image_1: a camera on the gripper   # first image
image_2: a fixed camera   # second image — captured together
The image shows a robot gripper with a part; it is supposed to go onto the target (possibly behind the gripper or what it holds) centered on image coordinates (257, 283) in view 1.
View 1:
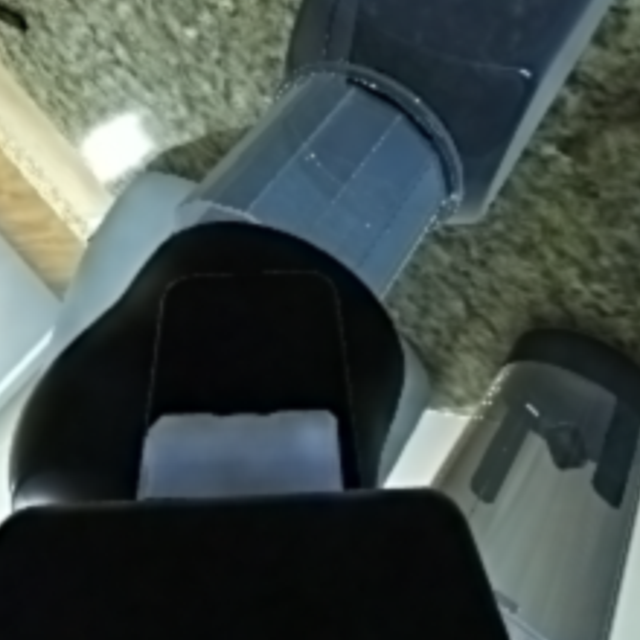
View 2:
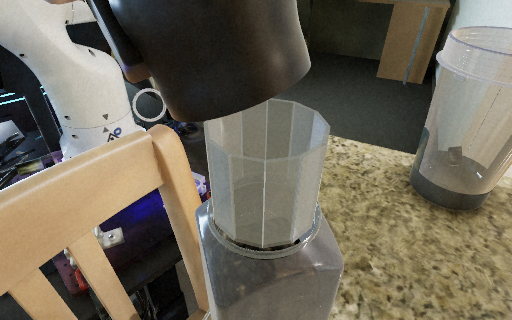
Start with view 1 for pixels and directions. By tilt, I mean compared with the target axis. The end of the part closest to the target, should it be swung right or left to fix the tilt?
It should be swung right.
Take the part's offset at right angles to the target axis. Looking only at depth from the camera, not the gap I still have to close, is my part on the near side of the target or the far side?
It's on the near side.
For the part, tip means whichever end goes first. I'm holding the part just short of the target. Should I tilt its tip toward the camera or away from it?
Toward the camera.
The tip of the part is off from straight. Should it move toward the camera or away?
toward
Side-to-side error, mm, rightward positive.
6.7 mm
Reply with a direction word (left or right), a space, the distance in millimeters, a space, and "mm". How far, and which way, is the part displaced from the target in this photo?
right 6.7 mm
